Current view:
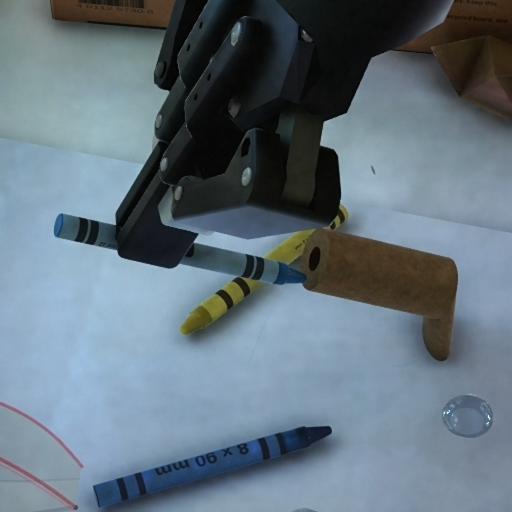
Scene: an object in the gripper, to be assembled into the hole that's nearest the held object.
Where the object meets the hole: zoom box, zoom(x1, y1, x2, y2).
zoom(220, 220, 350, 350)
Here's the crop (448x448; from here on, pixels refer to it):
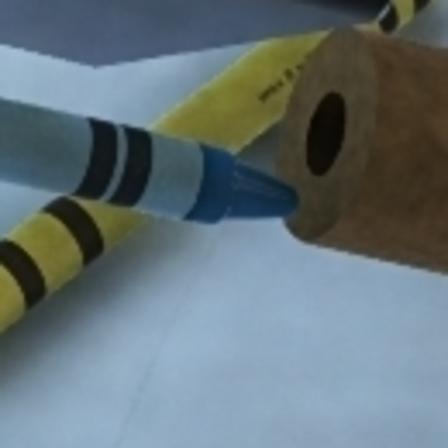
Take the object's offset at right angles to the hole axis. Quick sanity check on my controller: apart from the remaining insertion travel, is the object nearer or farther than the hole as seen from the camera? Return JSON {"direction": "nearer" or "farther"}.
{"direction": "nearer"}
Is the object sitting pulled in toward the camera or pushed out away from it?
Pulled in toward the camera, 2.9 mm.
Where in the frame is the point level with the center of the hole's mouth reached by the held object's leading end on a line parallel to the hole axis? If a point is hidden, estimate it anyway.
[321, 209]
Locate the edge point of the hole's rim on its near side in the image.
[343, 137]
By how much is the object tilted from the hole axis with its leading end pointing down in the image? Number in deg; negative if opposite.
0
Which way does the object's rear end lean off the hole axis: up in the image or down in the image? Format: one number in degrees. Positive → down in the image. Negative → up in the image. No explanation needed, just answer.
0
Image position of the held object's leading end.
[296, 204]
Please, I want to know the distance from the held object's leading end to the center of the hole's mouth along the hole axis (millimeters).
2.8 mm
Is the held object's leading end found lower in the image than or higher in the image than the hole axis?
lower
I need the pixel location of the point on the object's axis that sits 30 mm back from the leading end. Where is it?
[26, 145]
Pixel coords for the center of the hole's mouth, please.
[325, 133]
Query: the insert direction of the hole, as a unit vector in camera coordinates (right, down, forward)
[0.90, 0.20, 0.39]
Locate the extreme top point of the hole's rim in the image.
[335, 91]
